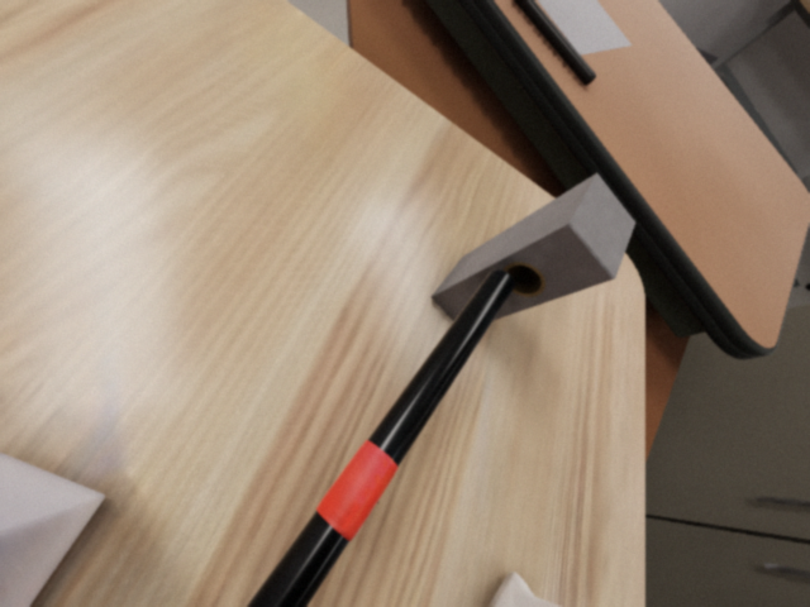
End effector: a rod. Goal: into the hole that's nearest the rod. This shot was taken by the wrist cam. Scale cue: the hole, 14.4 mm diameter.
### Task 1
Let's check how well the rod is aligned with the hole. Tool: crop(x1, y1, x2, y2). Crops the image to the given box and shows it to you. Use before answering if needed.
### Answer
crop(450, 220, 580, 350)
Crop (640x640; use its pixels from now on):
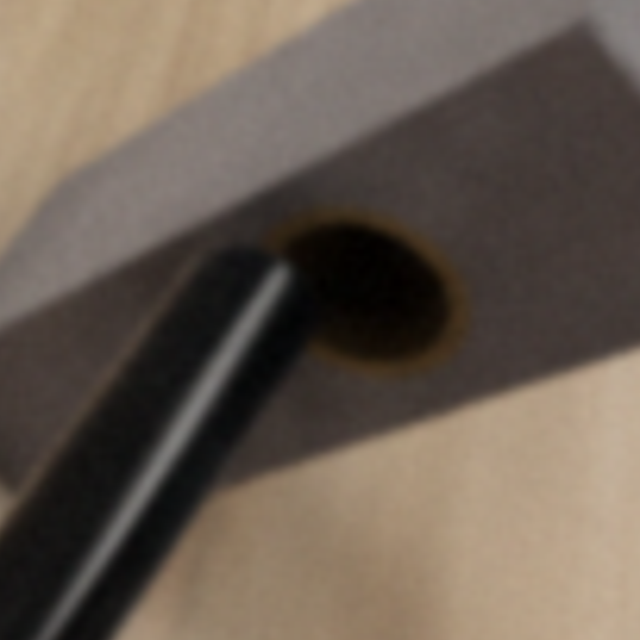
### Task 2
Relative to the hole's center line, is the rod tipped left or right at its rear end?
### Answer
left
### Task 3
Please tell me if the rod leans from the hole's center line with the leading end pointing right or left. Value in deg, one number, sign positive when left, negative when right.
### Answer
-2
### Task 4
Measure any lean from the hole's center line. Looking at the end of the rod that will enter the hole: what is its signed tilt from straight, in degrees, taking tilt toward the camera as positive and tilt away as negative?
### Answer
3°
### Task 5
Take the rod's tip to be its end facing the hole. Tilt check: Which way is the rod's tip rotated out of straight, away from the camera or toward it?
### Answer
The tip is rotated 3° toward the camera.
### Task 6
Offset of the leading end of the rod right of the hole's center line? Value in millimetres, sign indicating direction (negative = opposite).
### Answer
-6.9
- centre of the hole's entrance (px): (359, 294)
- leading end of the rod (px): (257, 291)
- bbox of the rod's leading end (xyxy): [191, 235, 325, 345]
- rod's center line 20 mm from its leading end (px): (140, 458)
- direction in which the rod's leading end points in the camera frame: [0.57, -0.66, 0.49]
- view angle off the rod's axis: 48°
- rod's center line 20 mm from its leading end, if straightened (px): (150, 455)
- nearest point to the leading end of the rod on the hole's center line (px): (333, 336)
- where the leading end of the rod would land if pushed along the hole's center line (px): (283, 250)
